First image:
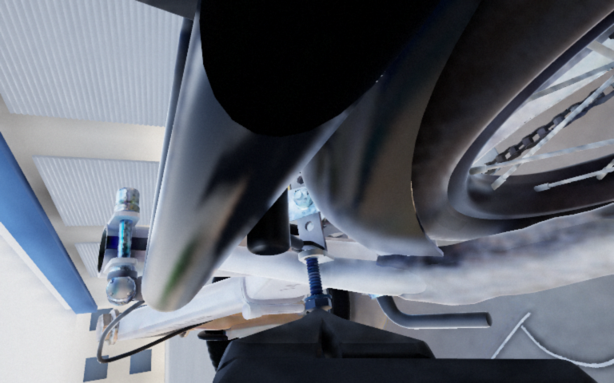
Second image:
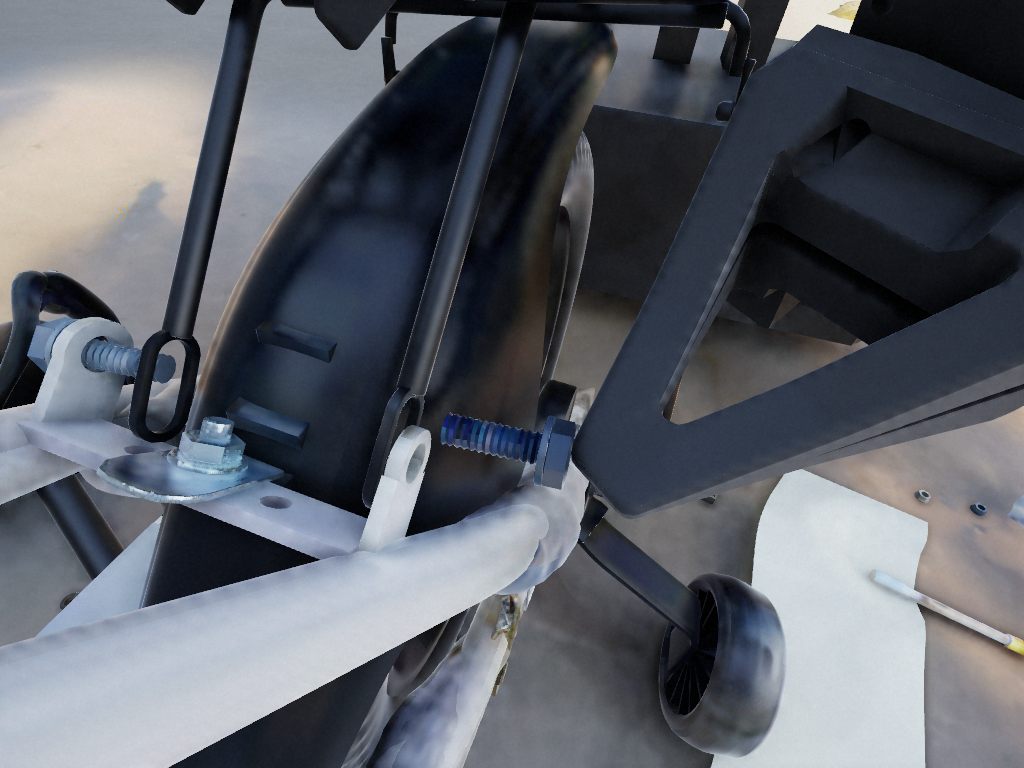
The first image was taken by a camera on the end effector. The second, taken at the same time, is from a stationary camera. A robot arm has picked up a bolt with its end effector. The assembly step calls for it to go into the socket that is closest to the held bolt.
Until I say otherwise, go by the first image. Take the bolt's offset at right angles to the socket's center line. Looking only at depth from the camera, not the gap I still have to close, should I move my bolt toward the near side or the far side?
Toward the far side.
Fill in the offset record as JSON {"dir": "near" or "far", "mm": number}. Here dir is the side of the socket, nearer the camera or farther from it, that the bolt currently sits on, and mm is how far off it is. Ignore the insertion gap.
{"dir": "near", "mm": 7}
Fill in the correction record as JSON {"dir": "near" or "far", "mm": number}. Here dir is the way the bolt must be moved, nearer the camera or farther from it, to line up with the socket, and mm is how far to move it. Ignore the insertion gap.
{"dir": "far", "mm": 7}
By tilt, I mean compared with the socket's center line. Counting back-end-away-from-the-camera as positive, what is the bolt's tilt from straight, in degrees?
-4 degrees
